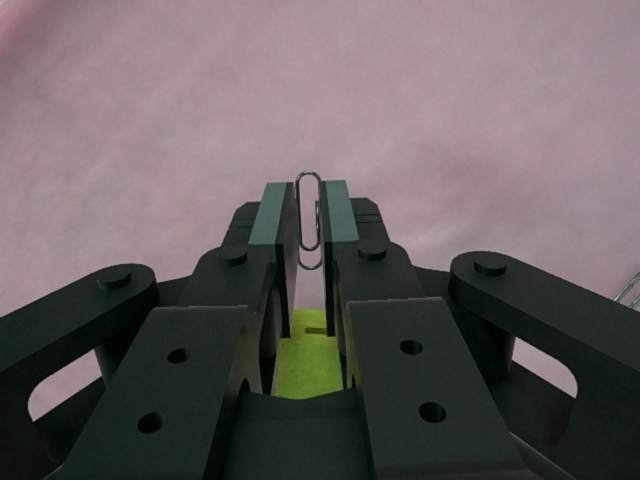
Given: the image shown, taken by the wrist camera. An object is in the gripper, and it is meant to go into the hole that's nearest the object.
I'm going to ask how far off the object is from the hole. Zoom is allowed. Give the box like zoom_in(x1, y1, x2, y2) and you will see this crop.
zoom_in(220, 120, 460, 360)
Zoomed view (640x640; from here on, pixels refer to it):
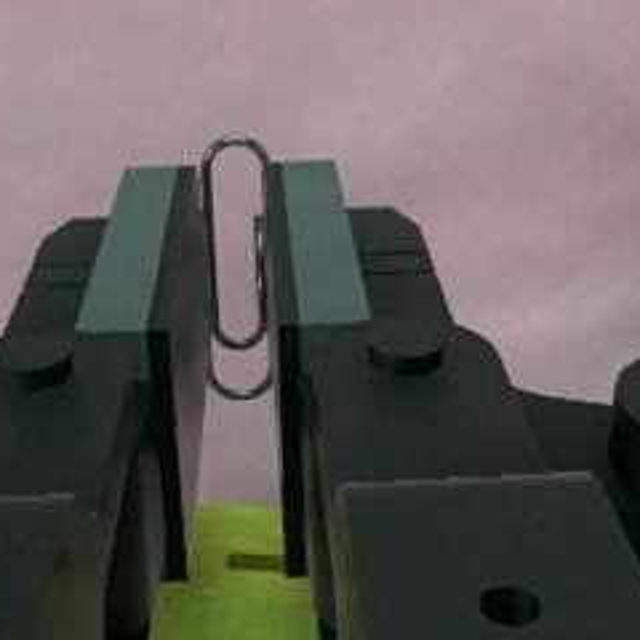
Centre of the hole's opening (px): (270, 563)
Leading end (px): (242, 400)
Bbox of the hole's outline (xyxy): [225, 552, 316, 573]
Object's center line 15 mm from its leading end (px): (236, 266)
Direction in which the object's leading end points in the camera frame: [0.03, 0.92, 0.39]
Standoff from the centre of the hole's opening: 16.0 mm
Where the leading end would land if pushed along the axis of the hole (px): (248, 526)
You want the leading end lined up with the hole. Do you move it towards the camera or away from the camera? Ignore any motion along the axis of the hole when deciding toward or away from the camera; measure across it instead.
Towards
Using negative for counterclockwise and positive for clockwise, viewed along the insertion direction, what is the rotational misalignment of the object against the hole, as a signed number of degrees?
-9°
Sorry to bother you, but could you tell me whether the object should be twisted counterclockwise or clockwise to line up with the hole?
Clockwise
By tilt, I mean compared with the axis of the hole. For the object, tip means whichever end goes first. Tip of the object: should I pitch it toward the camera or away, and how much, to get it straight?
Away, 3°
